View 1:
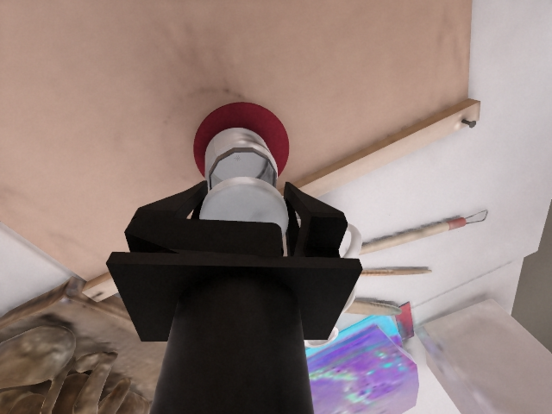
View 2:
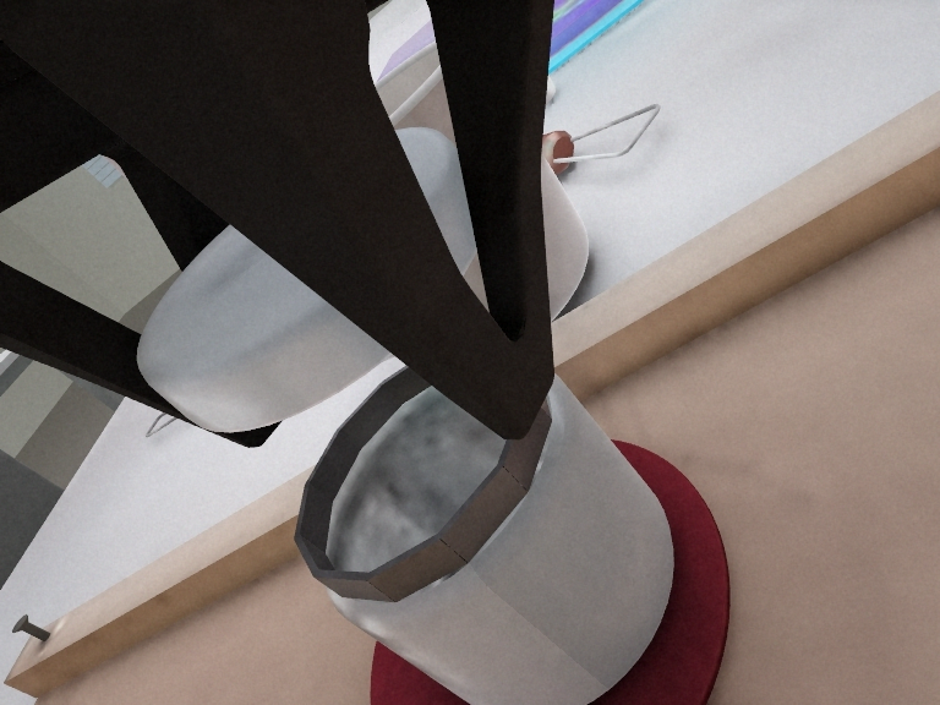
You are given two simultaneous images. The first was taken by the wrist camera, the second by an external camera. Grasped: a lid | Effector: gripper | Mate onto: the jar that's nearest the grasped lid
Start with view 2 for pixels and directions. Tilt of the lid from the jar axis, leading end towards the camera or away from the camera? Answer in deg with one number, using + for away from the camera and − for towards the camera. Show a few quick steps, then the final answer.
If it were straight, the lid would be seen about 74° from end-on
It's seen about 67° from end-on
Its back end leans 74 - 67 = 7° towards the camera, so its leading end points away from the camera
Final answer: 7
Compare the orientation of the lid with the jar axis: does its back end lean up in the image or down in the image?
Up
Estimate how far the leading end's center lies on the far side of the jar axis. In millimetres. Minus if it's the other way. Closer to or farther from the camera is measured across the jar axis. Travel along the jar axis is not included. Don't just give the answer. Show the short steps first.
View 2: leading end at (327, 287), jar at (405, 443)
View 1: leading end at (245, 215), jar at (243, 182)
Let g be the gap along the axis, d the offset away from view 2's camera, and s the offset downward in view 2
s ≈ -10.1 mm
In view 2 it looks 27.6 mm out along the axis: 0.87 g + 0.5 d + 0.02 s = 27.6
In view 1 it looks -4.9 mm across the axis (right is positive): 0.68 d + 0.73 s = -4.9
Solving: g = 29.9 mm, d = 3.6 mm
Final answer: 3.6
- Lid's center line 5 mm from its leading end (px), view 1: (244, 219)
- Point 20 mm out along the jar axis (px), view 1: (247, 195)
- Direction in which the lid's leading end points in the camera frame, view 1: [-0.07, -0.52, 0.85]
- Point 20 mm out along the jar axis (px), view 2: (330, 374)
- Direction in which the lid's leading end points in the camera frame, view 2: [0.48, 0.67, 0.57]
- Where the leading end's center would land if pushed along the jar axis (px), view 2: (436, 398)
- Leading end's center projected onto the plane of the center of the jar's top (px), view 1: (240, 194)
